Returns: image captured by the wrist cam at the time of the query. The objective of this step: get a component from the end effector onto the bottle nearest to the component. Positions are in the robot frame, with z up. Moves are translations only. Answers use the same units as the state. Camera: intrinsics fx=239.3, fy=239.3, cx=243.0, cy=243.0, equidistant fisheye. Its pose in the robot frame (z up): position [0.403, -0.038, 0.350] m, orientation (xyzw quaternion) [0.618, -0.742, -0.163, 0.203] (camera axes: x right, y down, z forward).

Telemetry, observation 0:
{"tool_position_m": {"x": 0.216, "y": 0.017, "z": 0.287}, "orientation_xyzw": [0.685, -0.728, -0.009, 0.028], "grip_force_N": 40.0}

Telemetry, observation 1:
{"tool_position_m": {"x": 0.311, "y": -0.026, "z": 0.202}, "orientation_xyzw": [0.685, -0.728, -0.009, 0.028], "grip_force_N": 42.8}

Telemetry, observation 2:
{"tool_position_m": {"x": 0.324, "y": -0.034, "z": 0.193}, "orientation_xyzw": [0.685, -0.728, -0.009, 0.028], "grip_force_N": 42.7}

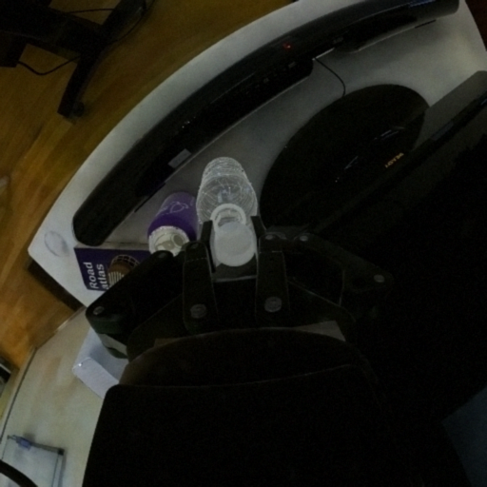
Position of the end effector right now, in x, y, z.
{"x": 0.324, "y": -0.034, "z": 0.193}
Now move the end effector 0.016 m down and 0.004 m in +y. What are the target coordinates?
{"x": 0.324, "y": -0.030, "z": 0.177}
